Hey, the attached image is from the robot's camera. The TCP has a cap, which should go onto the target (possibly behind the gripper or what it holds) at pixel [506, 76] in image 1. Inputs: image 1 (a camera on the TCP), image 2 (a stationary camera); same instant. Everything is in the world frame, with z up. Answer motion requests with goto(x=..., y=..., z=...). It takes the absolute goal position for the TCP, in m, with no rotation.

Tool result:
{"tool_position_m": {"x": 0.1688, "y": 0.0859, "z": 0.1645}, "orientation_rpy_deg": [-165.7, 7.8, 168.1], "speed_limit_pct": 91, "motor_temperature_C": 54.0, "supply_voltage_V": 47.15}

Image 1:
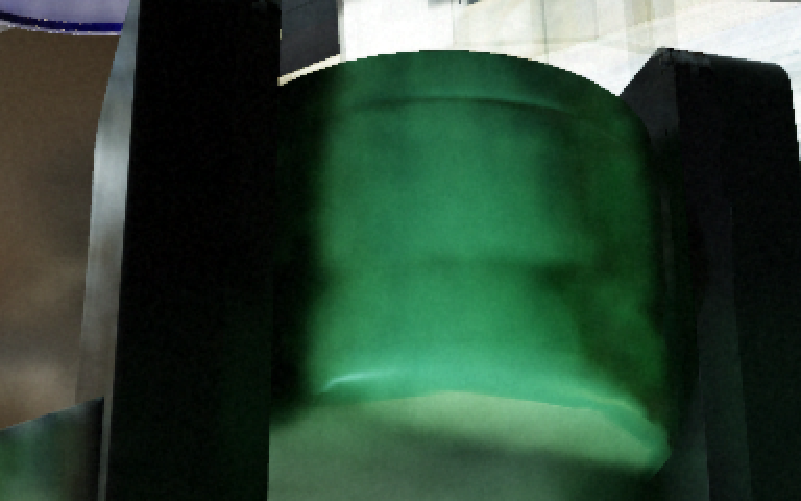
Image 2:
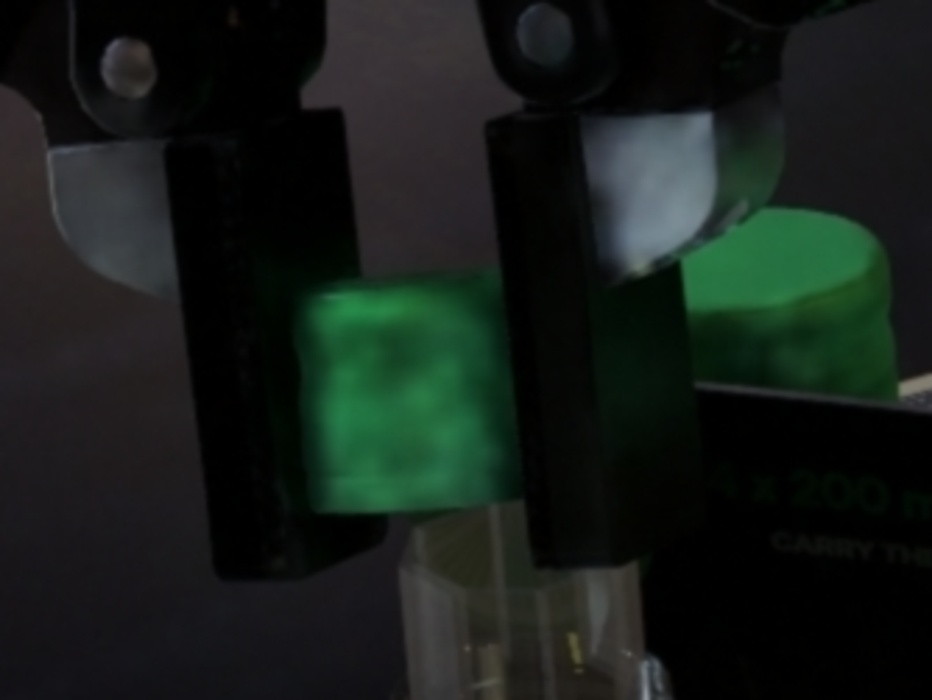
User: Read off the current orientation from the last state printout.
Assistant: [-165.7, 7.8, 168.1]
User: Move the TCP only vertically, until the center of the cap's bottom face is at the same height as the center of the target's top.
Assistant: goto(x=0.1688, y=0.0859, z=0.1597)
